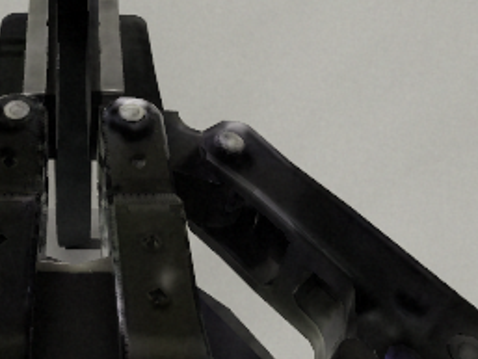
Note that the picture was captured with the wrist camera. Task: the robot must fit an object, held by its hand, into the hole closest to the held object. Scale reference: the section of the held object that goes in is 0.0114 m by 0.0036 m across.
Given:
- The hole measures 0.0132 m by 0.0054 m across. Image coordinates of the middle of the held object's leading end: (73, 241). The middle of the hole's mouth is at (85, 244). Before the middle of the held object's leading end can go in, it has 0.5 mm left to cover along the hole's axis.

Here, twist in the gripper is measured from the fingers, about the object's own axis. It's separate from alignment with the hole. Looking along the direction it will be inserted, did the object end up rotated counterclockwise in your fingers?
Yes
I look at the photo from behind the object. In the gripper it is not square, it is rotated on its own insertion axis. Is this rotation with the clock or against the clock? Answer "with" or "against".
against
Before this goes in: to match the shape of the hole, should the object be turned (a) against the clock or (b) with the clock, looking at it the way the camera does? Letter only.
b
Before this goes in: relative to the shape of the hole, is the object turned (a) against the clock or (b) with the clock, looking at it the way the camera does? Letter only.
a
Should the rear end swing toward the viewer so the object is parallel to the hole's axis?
no
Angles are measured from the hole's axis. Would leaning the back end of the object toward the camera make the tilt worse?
Yes
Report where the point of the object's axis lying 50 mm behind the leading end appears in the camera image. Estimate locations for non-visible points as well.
(72, 129)
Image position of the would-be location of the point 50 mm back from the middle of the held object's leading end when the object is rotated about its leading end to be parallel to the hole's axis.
(72, 111)
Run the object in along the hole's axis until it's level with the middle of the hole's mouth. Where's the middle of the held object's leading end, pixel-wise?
(73, 243)
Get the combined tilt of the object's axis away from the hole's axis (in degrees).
10 deg
